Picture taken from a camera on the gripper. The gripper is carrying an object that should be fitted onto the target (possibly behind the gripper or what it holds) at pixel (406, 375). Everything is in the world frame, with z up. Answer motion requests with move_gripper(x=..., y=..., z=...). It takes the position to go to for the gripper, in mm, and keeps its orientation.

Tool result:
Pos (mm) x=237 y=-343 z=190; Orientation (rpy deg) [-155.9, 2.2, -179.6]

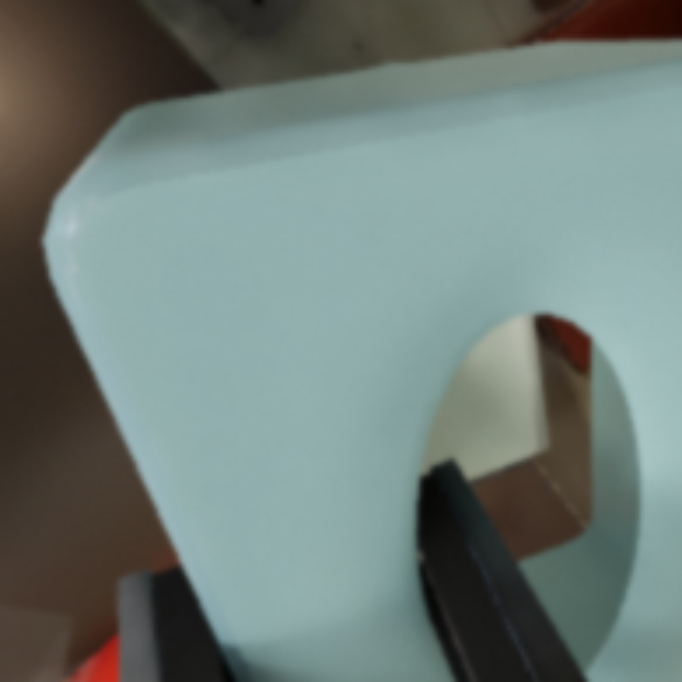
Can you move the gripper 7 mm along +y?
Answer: move_gripper(x=237, y=-336, z=190)
